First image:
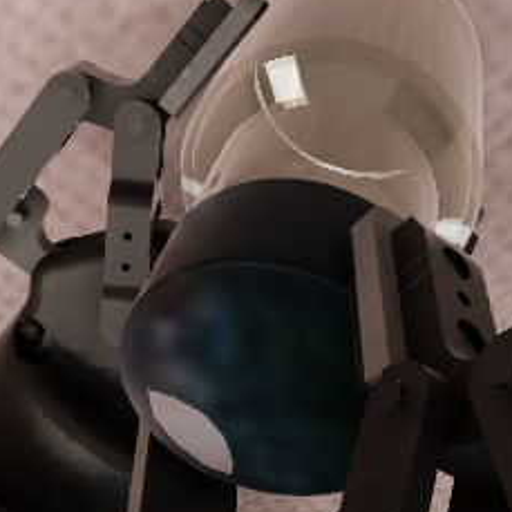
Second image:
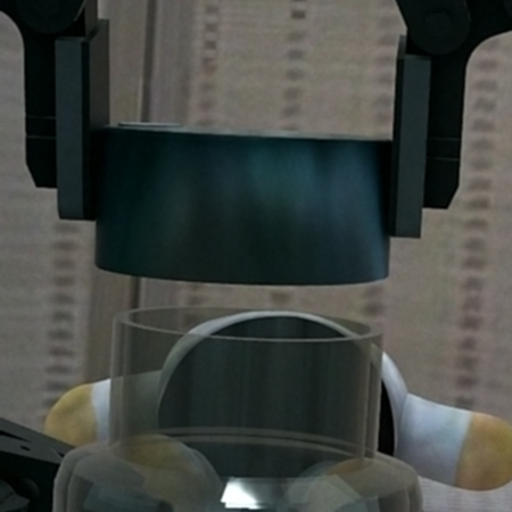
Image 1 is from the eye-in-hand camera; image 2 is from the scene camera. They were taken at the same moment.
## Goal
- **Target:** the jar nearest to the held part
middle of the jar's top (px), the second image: (250, 322)
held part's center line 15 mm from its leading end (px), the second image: (245, 197)
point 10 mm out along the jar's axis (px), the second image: (252, 273)
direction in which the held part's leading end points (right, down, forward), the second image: [-0.05, 1.00, 0.08]
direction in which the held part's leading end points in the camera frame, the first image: [0.19, -0.63, 0.75]
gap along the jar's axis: 10.7 mm
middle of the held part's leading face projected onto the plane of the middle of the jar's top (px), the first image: (304, 275)
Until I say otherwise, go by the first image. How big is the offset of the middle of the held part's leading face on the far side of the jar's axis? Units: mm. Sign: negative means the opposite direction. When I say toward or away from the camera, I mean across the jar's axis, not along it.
2.5
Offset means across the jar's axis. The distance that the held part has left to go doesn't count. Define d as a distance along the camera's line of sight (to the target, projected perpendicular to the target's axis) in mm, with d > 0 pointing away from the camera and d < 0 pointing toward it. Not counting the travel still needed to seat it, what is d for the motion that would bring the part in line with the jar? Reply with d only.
-2.5
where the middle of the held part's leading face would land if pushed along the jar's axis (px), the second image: (239, 322)
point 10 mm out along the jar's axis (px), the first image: (297, 291)
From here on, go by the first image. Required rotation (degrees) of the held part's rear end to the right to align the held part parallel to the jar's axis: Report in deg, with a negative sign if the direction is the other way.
0
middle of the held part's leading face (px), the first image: (296, 303)
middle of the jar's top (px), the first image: (305, 265)
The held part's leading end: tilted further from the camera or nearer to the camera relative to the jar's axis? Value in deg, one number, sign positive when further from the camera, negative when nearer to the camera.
-1
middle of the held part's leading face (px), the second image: (242, 270)
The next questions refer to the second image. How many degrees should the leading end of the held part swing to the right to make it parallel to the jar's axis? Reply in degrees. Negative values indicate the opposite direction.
-1
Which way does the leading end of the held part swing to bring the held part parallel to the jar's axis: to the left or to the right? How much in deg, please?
left, 1°
